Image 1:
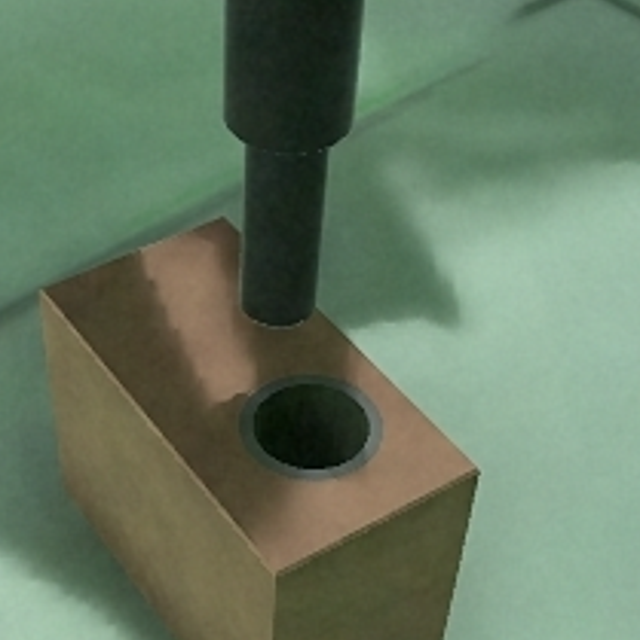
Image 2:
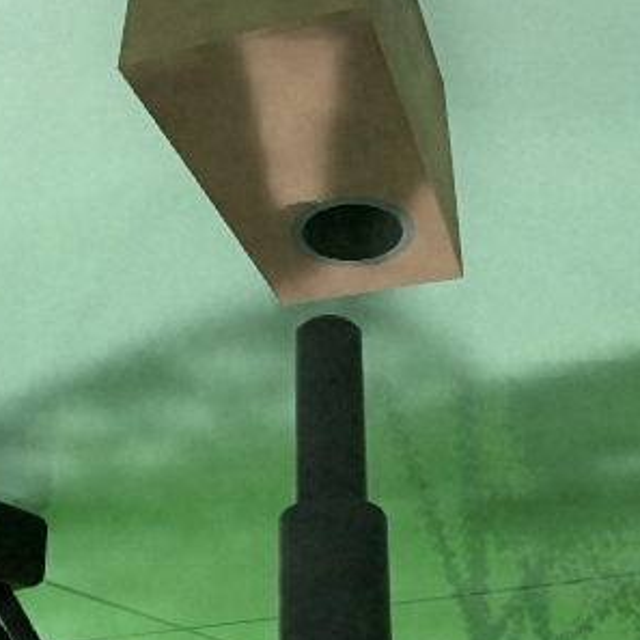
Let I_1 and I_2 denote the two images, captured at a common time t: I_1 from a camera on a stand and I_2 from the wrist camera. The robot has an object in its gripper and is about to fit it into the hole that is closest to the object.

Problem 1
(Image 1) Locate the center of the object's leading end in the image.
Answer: x=278, y=306

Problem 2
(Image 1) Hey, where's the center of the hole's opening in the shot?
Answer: x=311, y=425

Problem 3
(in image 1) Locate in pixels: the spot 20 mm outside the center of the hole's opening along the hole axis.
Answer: x=321, y=285

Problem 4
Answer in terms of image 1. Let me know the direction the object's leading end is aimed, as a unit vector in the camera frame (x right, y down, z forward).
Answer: [-0.04, 0.64, 0.77]

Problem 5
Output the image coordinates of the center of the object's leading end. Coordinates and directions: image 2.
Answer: x=327, y=328

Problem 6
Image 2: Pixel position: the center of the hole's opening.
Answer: x=352, y=233

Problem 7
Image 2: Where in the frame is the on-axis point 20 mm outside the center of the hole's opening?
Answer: x=356, y=373

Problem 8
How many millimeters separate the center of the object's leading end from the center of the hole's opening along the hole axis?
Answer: 15.6 mm

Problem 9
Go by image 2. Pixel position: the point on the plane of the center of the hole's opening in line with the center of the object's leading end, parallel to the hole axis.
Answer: x=325, y=220

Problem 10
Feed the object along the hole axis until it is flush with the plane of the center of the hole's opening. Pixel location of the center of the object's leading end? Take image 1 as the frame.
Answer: x=273, y=412

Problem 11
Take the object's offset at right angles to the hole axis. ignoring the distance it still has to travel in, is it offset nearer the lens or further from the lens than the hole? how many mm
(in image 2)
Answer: nearer the lens, 3.0 mm

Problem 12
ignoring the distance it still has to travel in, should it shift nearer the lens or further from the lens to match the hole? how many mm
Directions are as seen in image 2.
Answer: further from the lens, 3.0 mm
